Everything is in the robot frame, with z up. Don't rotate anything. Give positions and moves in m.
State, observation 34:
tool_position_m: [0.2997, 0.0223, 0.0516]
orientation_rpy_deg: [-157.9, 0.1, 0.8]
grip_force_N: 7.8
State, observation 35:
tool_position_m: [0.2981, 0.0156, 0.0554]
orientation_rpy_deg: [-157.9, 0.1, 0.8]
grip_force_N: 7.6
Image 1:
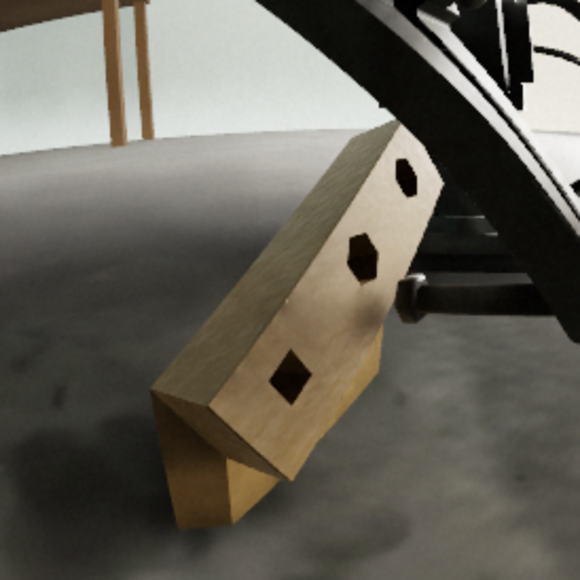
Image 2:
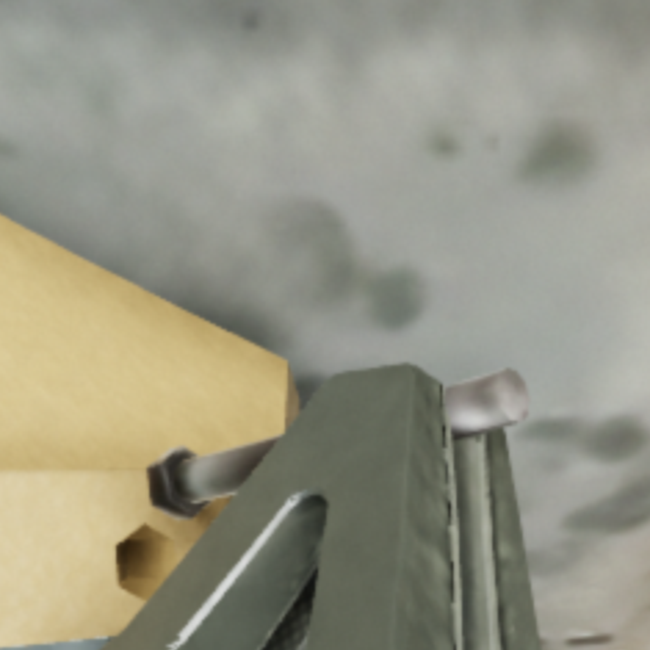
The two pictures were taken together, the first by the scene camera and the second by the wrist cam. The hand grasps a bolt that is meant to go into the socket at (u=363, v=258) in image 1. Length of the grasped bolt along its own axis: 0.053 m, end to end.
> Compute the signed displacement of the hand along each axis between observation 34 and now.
[-0.0016, -0.0067, 0.0038]
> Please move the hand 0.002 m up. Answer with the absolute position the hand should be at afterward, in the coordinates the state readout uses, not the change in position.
[0.2981, 0.0156, 0.0574]
